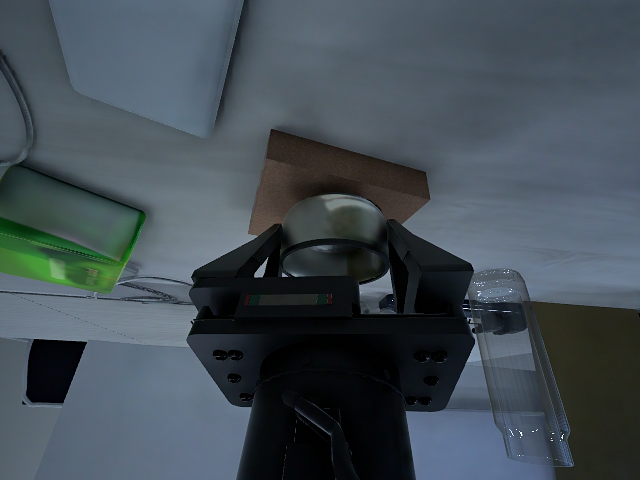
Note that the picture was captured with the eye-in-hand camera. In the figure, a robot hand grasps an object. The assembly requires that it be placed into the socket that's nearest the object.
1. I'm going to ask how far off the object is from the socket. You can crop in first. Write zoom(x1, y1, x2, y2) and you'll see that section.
zoom(210, 60, 450, 300)
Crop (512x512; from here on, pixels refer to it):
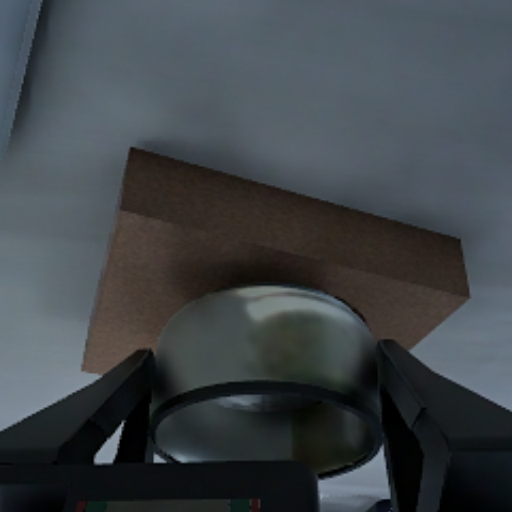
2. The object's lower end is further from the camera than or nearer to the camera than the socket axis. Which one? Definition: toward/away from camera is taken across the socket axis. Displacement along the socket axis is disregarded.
Nearer
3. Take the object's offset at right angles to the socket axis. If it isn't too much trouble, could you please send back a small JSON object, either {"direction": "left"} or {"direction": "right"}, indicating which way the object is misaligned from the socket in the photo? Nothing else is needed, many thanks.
{"direction": "left"}
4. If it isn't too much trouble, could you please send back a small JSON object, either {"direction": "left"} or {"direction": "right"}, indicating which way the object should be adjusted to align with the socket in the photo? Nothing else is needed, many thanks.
{"direction": "right"}
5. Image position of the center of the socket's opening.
(274, 342)
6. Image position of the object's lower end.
(265, 339)
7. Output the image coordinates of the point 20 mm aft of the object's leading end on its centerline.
(264, 392)
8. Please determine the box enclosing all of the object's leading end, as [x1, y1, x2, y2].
[169, 278, 363, 385]
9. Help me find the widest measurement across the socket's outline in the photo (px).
190
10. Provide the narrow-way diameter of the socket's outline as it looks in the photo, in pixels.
100
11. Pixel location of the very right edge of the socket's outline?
(369, 342)
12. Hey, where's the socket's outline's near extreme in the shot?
(275, 284)
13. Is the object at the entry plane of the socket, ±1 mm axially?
No
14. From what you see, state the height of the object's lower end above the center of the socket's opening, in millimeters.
15
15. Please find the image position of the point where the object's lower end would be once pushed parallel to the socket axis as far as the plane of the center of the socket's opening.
(266, 301)
